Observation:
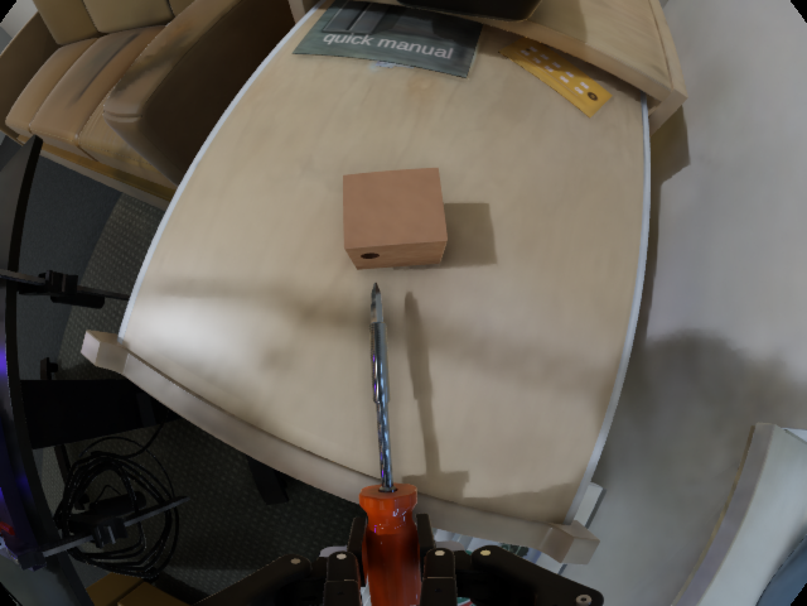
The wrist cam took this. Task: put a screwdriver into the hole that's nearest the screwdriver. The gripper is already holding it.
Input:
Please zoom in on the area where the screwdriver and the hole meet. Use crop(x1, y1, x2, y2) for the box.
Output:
crop(300, 240, 430, 370)
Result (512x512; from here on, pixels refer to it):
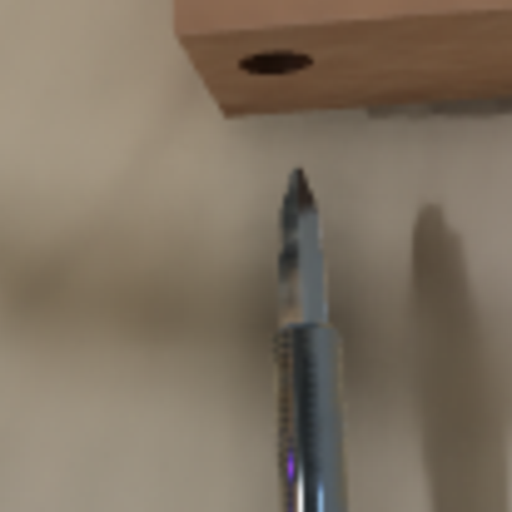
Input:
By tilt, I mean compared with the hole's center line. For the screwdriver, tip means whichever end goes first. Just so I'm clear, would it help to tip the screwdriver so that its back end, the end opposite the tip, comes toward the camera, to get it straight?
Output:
No
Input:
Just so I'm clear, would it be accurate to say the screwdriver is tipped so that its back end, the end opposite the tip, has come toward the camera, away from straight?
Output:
Yes
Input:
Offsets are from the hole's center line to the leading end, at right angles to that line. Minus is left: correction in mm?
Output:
-2 mm
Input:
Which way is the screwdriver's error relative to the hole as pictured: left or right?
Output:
Right
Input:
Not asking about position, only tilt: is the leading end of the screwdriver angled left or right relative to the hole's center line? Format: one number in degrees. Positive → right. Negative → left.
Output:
1
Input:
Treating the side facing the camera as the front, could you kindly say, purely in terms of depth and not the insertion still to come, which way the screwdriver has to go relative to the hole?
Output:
Toward the front
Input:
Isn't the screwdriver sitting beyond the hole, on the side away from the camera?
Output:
Yes
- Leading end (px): (297, 169)
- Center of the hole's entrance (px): (275, 63)
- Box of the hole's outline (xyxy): [238, 51, 313, 74]
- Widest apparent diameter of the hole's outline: 75 px
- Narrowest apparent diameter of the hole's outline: 22 px
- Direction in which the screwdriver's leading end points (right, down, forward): [-0.06, -0.97, 0.25]
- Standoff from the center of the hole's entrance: 0.013 m
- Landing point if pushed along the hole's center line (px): (292, 72)
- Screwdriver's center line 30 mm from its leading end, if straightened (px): (312, 396)
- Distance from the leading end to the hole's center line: 0.005 m
